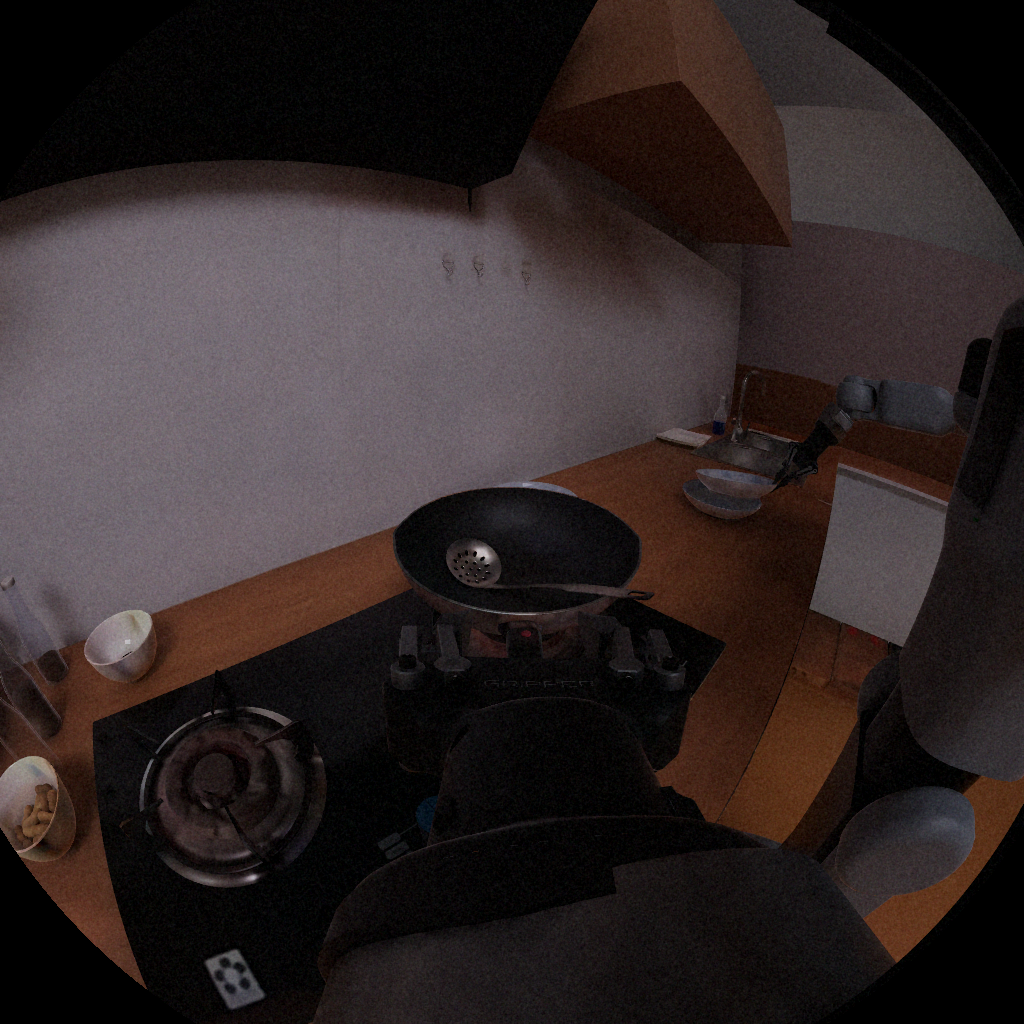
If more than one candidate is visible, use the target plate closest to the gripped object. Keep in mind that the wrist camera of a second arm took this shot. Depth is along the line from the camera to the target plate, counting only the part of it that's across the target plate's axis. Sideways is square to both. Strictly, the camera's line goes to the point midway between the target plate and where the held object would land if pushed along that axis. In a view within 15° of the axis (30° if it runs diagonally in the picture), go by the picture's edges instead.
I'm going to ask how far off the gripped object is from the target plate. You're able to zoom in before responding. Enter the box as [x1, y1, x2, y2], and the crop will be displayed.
[630, 410, 820, 600]
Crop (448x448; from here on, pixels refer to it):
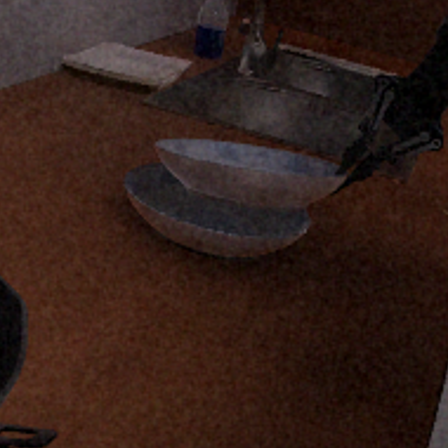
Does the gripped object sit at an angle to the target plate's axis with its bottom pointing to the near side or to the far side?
Near side
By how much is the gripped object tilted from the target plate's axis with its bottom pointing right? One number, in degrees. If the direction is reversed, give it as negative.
5
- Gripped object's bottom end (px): [246, 196]
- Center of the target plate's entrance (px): [218, 197]
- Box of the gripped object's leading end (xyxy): [184, 183, 307, 211]
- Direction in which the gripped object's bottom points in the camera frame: [-0.03, 0.97, 0.25]
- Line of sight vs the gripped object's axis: 81 degrees
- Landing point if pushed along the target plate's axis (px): [243, 208]
